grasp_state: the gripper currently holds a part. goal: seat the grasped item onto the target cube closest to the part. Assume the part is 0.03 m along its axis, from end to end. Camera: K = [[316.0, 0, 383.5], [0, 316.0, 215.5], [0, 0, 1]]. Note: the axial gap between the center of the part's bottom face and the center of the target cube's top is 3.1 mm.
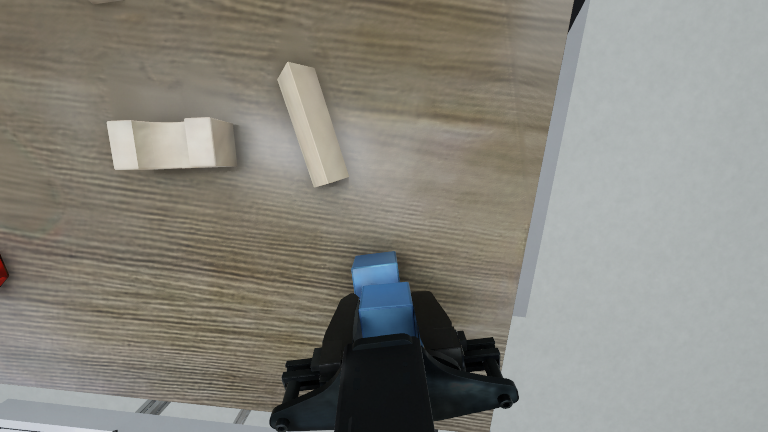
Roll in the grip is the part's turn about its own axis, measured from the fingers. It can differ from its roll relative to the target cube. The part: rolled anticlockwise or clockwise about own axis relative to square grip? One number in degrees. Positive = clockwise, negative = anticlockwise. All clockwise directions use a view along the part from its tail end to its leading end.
+1
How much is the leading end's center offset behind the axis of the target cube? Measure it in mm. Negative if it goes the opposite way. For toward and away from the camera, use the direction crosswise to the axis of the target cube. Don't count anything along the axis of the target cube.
+9.0
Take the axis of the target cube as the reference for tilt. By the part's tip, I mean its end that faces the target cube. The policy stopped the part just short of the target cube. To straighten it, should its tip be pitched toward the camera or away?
Its tip should be pitched away from the camera.
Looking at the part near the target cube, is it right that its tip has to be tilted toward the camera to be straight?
No
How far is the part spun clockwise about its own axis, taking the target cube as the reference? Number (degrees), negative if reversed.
+1
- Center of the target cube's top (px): [377, 288]
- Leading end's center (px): [387, 303]
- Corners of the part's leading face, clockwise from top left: [361, 285], [408, 280], [412, 321], [367, 326]
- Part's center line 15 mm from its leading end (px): [388, 316]
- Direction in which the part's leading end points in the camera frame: [0.00, -0.22, 0.98]
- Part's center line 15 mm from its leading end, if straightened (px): [388, 314]
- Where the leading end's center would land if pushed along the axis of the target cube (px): [387, 301]
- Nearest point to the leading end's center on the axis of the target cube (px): [376, 290]
